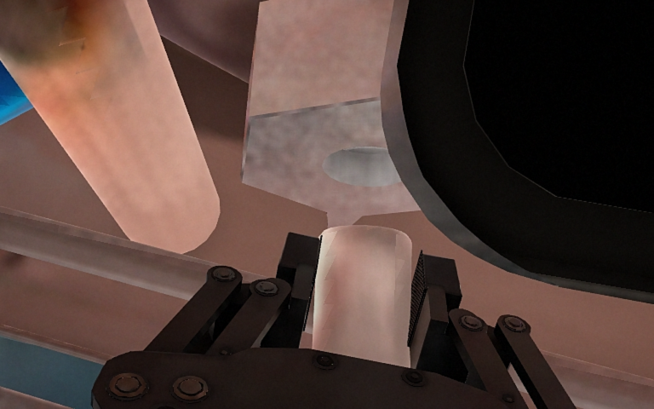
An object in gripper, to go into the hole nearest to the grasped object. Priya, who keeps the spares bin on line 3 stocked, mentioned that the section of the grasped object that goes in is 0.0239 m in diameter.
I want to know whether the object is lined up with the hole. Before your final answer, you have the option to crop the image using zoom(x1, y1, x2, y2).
zoom(160, 59, 510, 409)
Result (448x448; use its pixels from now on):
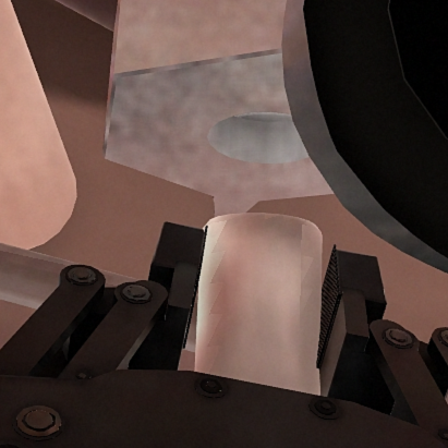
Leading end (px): (261,225)
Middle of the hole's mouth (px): (267,139)
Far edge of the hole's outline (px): (266,163)
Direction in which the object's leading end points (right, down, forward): [0.05, -0.96, 0.26]
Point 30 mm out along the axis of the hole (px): (264,278)
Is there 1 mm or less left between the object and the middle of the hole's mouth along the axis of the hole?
No
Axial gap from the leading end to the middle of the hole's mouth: 19 mm
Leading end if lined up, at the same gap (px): (265,225)
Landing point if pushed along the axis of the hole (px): (264,139)
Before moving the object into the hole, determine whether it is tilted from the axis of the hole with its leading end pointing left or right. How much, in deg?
1 degree right
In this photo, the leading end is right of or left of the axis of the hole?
Left
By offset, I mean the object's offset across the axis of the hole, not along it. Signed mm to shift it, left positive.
-1 mm
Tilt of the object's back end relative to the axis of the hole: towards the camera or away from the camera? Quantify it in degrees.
7 degrees away
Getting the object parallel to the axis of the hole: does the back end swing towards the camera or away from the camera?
Towards
